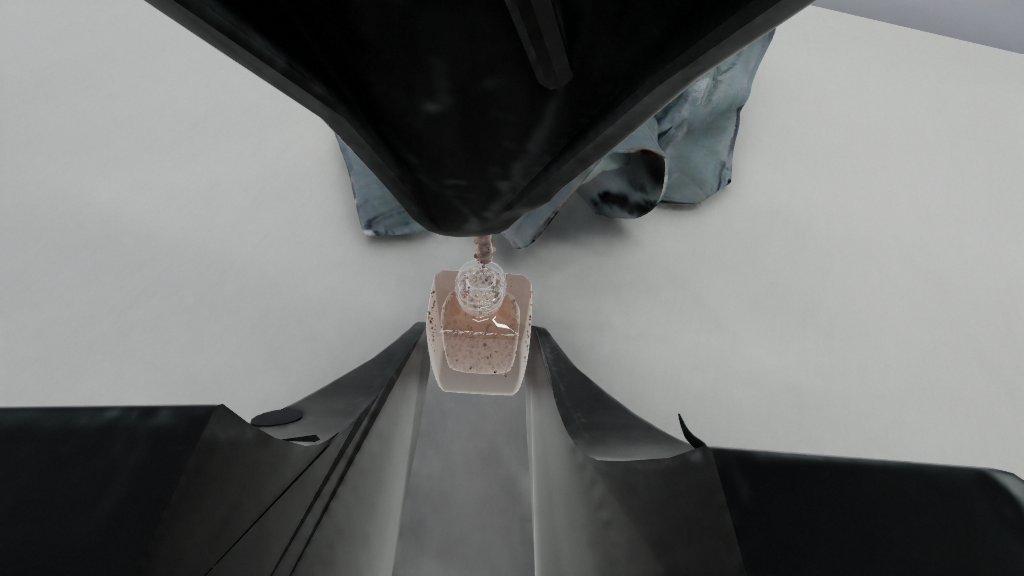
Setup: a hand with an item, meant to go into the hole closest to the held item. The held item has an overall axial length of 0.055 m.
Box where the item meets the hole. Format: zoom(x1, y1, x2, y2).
zoom(420, 200, 540, 320)
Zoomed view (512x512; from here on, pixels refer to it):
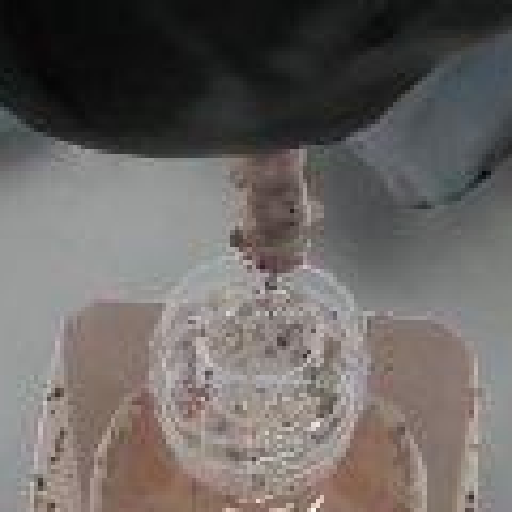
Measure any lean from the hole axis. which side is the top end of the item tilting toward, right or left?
left
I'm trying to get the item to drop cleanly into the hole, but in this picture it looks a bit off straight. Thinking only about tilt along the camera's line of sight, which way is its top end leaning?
Toward the camera
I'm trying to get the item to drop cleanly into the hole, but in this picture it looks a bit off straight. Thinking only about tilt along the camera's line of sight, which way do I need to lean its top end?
Away from the camera
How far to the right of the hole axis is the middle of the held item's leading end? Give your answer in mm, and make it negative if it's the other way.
0.6
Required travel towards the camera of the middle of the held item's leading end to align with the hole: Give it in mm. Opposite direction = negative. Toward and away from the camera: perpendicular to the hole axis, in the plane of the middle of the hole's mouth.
0.5
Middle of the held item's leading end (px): (273, 249)
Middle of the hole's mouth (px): (259, 325)
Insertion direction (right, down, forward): [-0.07, 0.57, 0.82]
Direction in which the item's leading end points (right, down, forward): [-0.01, 0.42, 0.91]
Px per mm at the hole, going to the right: 18.7
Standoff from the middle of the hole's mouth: 5.9 mm
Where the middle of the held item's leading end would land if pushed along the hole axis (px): (270, 318)
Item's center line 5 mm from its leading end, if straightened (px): (275, 186)
